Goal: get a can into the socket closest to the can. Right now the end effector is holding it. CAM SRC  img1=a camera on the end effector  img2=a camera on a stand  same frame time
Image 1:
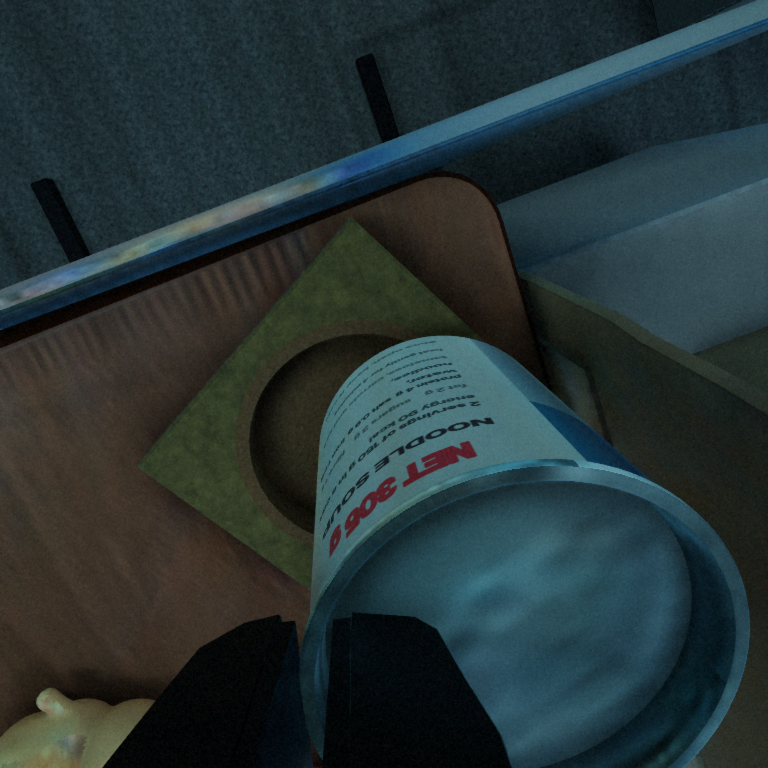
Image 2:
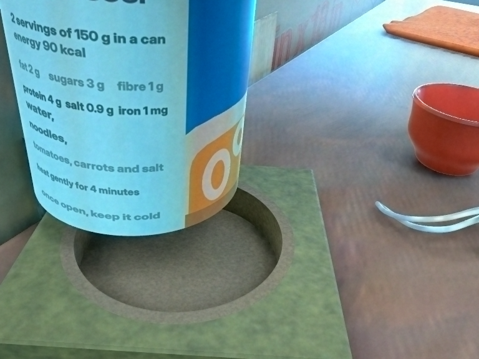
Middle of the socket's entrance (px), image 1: (362, 444)
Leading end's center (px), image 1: (437, 450)
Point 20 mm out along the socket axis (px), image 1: (366, 473)
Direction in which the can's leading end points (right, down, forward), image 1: [-0.08, -0.29, 0.95]
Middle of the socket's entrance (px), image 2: (181, 231)
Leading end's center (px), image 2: (140, 174)
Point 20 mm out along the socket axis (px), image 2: (180, 177)
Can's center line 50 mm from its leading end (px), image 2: (134, 10)
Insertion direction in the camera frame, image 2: [-0.07, 0.84, 0.54]
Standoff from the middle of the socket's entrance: 11.9 mm
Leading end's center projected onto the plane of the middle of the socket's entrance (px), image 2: (142, 204)
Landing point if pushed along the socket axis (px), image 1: (430, 434)
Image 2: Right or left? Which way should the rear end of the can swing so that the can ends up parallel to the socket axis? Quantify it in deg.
Left, 1 deg
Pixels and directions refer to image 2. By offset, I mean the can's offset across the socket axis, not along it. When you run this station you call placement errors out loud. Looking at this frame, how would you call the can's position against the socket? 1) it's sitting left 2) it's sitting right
1
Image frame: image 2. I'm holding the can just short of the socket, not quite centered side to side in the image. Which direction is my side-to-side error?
Leftward.
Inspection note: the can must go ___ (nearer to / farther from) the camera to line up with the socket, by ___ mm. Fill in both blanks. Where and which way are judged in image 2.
Nearer to, 15.2 mm
